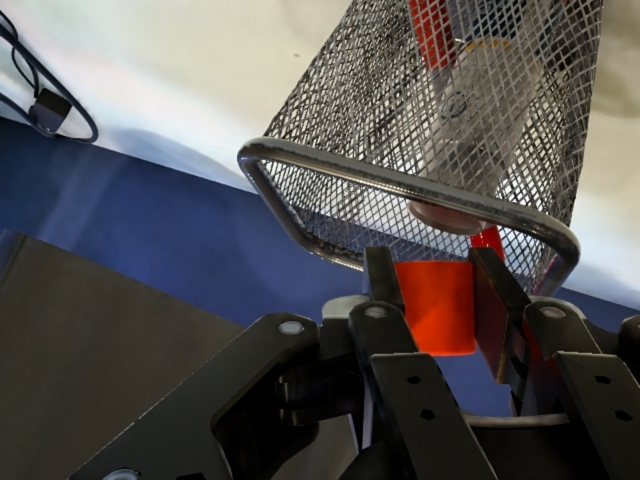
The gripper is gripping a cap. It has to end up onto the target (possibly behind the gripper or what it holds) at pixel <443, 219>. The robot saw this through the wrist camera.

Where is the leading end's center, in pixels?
(426, 264)
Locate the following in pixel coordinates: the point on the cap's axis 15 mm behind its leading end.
(427, 316)
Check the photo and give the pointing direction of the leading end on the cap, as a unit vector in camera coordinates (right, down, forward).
[0.00, -0.99, 0.13]
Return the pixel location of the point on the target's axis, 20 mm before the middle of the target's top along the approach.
(421, 280)
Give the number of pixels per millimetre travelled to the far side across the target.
1.1
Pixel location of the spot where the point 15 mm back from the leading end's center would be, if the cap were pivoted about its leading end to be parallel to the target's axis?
(409, 312)
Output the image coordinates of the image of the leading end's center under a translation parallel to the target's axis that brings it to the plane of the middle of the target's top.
(443, 218)
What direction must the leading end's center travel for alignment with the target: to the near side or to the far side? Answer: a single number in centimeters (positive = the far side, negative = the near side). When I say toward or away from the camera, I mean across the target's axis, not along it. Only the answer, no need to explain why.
0.03
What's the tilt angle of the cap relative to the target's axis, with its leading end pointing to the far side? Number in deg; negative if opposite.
-10
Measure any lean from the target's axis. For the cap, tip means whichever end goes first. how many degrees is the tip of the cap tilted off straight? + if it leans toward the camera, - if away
+10°
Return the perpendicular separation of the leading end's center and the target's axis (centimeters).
0.04
